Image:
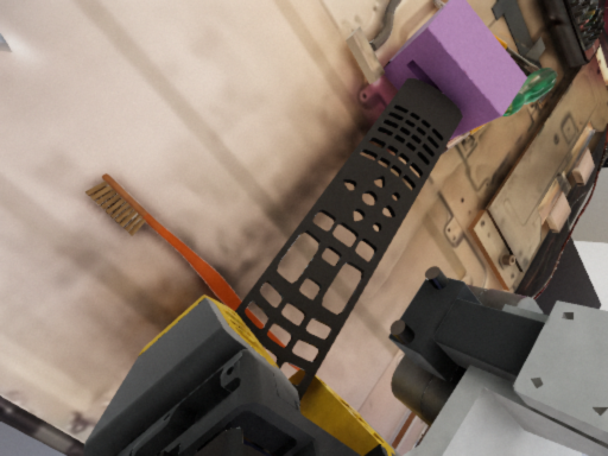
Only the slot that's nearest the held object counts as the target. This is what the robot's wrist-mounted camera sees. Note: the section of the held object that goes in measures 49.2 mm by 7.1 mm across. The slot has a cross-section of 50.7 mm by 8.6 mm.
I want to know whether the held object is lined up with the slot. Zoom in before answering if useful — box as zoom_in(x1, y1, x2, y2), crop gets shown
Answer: zoom_in(270, 0, 550, 280)
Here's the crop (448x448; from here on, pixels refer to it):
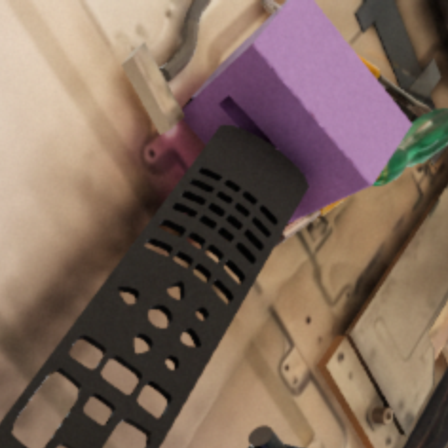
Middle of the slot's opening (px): (259, 139)
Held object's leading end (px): (267, 150)
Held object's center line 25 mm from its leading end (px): (246, 182)
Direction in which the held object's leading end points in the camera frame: [0.53, -0.73, 0.42]
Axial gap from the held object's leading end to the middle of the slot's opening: 3.2 mm
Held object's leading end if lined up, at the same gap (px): (256, 144)
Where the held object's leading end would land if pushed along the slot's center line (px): (270, 146)
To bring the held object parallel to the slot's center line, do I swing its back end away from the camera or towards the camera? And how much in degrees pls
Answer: 7 degrees away
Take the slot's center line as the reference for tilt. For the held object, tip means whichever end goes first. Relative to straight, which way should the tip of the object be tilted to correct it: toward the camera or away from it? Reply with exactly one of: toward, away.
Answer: toward
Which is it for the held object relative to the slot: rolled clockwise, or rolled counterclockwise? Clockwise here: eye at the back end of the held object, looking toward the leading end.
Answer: Counterclockwise
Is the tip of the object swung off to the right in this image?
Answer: No.
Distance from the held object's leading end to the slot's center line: 5.9 mm
